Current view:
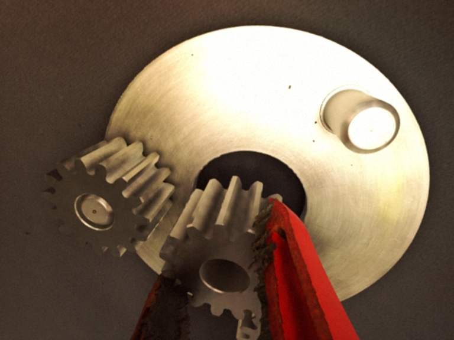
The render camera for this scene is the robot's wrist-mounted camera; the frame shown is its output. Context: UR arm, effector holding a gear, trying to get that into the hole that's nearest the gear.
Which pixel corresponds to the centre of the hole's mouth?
(246,205)
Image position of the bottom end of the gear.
(237,222)
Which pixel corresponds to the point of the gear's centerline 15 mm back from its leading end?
(230,251)
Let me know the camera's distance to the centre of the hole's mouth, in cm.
11.0 cm
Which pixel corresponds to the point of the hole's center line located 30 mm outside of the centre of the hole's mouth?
(237,254)
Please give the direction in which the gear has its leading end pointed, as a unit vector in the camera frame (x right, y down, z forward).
[0.20, -0.48, 0.86]
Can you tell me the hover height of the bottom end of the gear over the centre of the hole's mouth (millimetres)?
13
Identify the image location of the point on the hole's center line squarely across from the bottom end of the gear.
(243,224)
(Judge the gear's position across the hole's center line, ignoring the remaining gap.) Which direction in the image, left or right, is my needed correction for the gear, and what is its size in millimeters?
Right, 2 mm
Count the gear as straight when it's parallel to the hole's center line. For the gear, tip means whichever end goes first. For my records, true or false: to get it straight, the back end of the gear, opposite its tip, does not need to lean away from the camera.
True
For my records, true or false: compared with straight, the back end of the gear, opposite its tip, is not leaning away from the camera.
False
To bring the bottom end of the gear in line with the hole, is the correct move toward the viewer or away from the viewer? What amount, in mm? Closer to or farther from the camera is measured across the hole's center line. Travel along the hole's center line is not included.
0 mm
